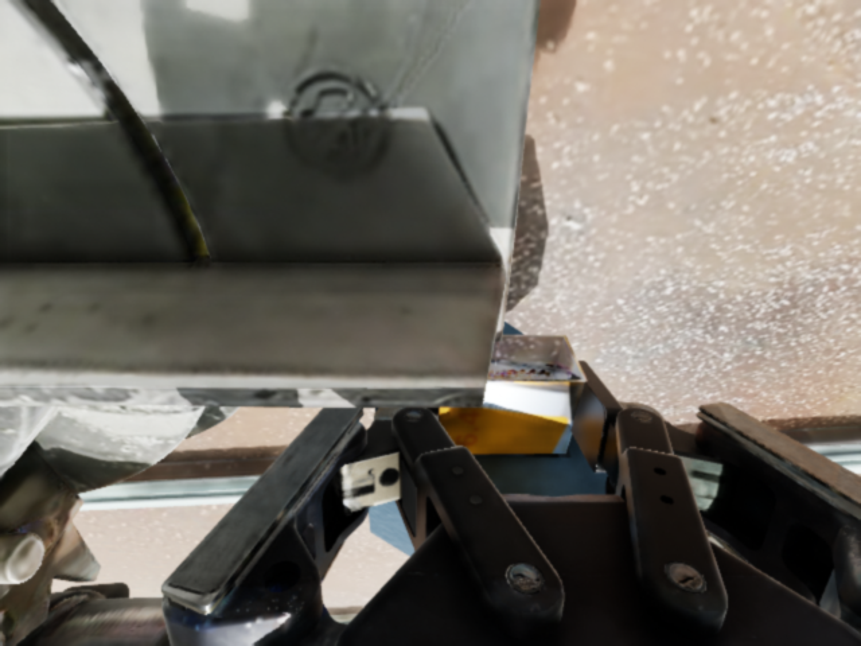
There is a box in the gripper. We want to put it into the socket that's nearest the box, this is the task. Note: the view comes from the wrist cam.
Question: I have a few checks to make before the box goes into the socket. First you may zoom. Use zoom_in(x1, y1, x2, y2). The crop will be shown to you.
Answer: zoom_in(320, 270, 600, 550)
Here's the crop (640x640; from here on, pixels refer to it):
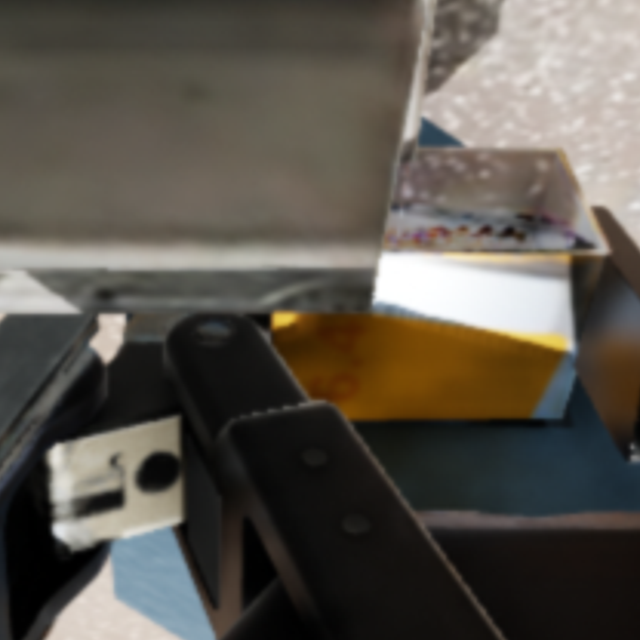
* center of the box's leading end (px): (397, 358)
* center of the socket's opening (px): (394, 350)
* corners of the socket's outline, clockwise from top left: (236, 281), (534, 288), (574, 428), (233, 421)
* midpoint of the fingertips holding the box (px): (407, 251)
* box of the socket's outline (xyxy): [233, 281, 574, 428]
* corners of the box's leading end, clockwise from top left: (247, 304), (522, 303), (563, 418), (253, 420)
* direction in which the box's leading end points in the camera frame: [-0.04, 0.82, 0.57]
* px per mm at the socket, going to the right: 6.0
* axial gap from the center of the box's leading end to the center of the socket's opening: 1.0 mm
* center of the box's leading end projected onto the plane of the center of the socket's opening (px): (396, 362)
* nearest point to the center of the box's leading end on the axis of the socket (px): (395, 345)

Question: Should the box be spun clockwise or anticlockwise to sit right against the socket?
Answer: clockwise

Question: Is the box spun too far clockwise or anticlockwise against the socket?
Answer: anticlockwise

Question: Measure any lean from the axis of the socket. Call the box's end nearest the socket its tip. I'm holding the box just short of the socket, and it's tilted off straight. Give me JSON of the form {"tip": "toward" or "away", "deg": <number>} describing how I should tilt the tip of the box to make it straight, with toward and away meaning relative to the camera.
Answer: {"tip": "away", "deg": 3}

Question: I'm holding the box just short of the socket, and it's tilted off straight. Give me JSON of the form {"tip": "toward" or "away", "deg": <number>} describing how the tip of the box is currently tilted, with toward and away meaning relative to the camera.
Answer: {"tip": "toward", "deg": 3}

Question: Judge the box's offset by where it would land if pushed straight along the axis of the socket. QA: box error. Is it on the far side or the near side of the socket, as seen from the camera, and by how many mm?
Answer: Near side, 2.6 mm

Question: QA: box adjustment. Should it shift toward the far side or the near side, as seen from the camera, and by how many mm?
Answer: Far side, 2.6 mm

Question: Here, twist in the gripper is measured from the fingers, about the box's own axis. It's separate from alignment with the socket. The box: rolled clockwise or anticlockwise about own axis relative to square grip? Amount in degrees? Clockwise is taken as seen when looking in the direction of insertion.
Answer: 2 degrees anticlockwise
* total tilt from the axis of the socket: 3 degrees
